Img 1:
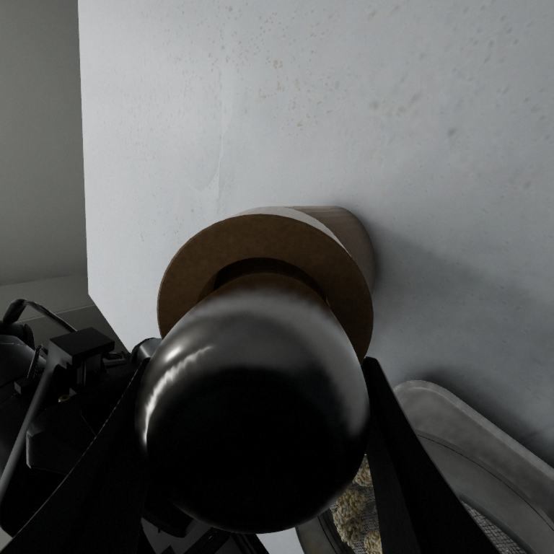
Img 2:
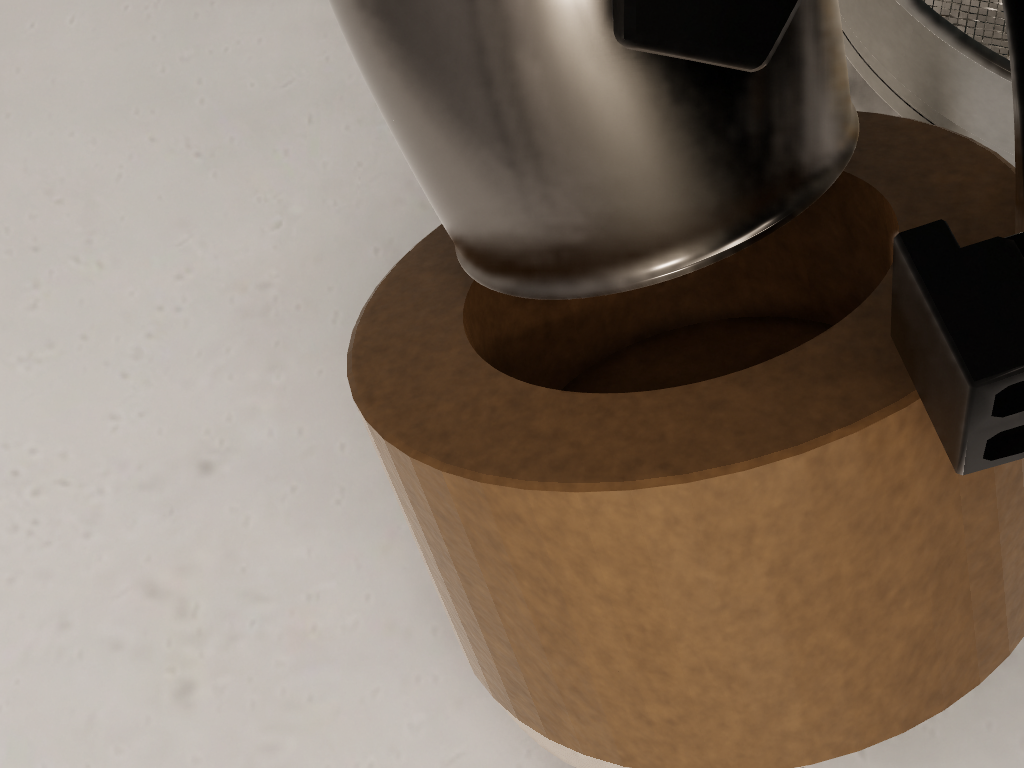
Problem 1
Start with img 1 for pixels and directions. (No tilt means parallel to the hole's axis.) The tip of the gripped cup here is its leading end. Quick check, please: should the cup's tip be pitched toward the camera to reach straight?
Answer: Yes
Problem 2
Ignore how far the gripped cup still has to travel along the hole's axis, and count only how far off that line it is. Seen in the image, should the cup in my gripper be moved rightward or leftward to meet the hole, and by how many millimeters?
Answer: Leftward, 3.8 mm
